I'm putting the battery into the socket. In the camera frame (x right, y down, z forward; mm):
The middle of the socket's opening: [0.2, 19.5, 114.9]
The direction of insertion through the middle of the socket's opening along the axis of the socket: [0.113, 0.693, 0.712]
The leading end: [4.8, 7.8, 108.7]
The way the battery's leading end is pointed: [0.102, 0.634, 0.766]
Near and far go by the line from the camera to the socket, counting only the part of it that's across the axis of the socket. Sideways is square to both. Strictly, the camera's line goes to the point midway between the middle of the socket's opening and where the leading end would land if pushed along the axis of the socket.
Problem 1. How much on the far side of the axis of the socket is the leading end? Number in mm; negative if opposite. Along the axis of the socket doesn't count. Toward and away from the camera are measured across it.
3.4

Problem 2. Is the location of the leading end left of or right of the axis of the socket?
right

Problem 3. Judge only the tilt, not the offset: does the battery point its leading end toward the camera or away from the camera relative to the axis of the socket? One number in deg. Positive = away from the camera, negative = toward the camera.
5
